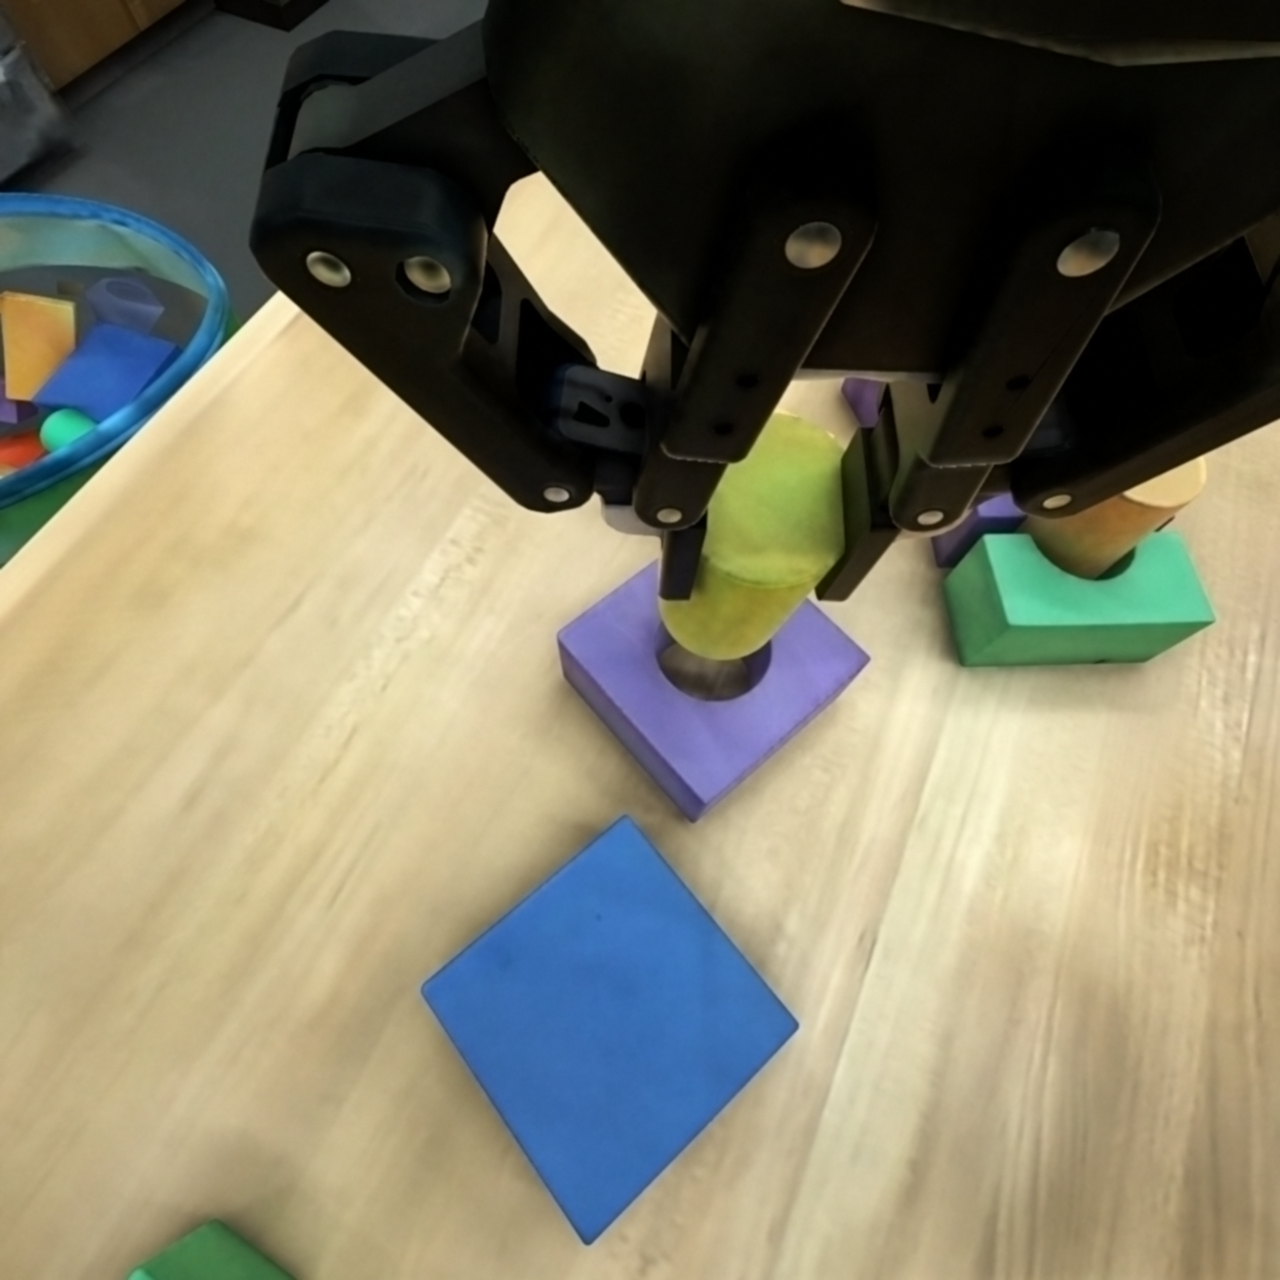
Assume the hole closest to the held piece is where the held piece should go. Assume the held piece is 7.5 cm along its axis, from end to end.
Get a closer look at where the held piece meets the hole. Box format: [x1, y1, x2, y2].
[450, 290, 970, 810]
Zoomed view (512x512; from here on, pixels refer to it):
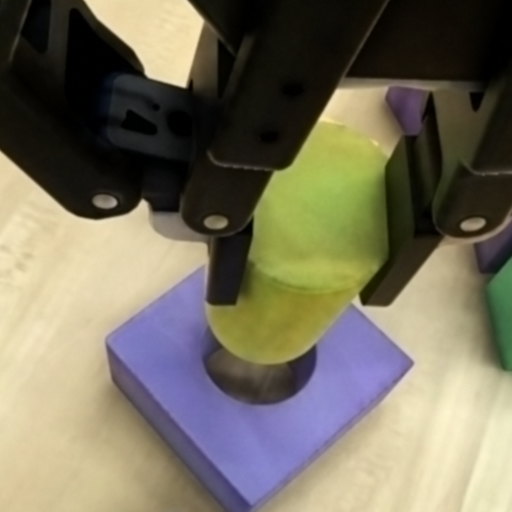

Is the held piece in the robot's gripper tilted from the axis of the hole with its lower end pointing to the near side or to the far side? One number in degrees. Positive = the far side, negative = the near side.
11

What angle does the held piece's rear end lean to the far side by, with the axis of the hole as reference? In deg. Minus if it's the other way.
-11

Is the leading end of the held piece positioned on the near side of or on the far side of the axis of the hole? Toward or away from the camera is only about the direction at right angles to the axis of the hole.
far side

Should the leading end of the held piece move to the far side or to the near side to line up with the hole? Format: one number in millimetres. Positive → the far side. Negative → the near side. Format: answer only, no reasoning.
-4

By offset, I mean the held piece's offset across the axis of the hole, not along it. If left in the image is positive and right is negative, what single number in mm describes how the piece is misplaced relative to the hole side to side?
+2 mm

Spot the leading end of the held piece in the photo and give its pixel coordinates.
(266, 304)

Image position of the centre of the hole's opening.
(258, 350)

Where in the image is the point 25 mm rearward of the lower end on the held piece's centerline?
(278, 279)

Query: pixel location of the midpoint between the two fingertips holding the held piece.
(296, 268)

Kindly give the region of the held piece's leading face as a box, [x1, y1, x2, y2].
[205, 246, 327, 364]

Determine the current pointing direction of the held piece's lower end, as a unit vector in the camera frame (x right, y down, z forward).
[-0.02, 0.22, 0.98]

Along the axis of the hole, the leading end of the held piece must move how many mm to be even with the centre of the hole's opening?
25 mm

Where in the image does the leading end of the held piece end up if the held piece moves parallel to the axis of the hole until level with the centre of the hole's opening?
(256, 338)
